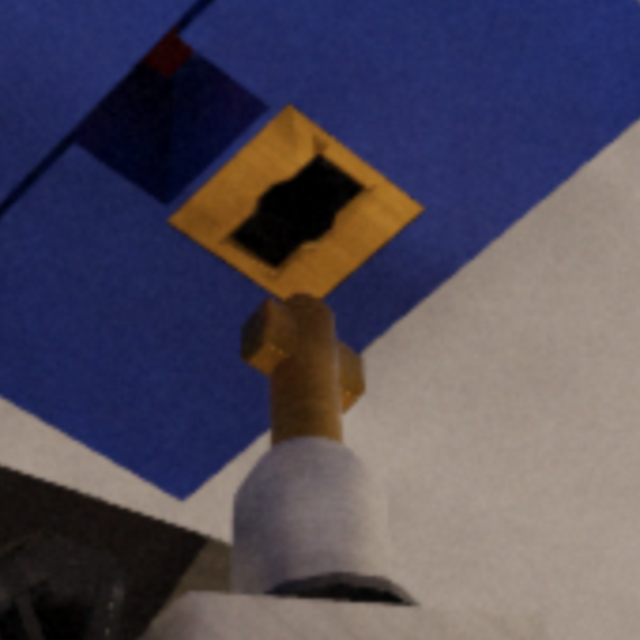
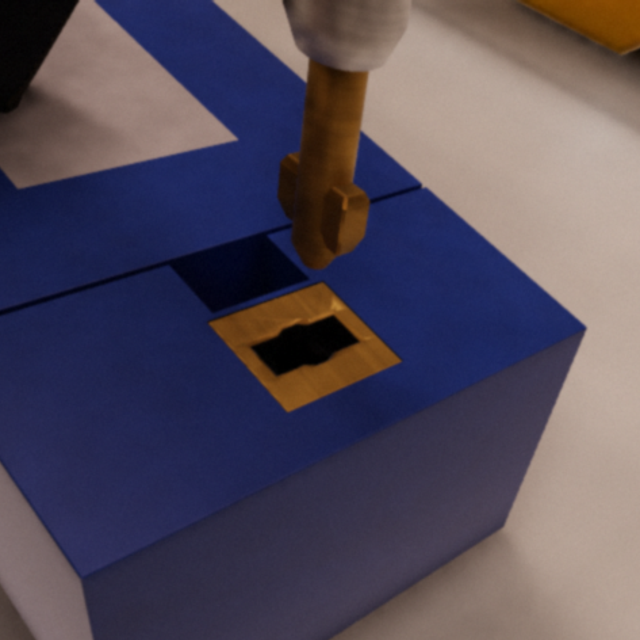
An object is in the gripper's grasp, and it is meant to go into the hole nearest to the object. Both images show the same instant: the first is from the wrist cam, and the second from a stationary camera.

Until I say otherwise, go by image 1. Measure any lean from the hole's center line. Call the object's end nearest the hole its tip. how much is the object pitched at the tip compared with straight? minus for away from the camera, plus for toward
-5°

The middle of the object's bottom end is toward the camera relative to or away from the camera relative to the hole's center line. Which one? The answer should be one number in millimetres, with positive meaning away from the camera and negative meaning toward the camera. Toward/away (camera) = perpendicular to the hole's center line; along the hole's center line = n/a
0.5

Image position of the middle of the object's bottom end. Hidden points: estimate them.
(300, 304)

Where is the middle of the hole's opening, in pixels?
(296, 215)

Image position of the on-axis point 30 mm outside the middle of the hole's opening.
(304, 425)

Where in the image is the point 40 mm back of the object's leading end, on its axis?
(314, 610)

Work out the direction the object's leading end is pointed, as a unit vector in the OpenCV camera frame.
[-0.10, -0.59, 0.80]

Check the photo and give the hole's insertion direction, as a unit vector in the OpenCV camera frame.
[-0.09, -0.66, 0.75]

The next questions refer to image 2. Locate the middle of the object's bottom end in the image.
(314, 263)

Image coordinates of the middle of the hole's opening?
(306, 341)

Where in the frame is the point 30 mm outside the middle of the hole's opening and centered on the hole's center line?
(328, 134)

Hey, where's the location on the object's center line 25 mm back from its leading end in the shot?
(340, 53)

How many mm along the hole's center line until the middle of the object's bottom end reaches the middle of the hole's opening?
13.2 mm

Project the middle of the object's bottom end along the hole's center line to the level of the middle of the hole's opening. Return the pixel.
(306, 344)

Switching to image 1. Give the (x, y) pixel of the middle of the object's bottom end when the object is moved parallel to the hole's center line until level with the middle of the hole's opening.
(297, 219)
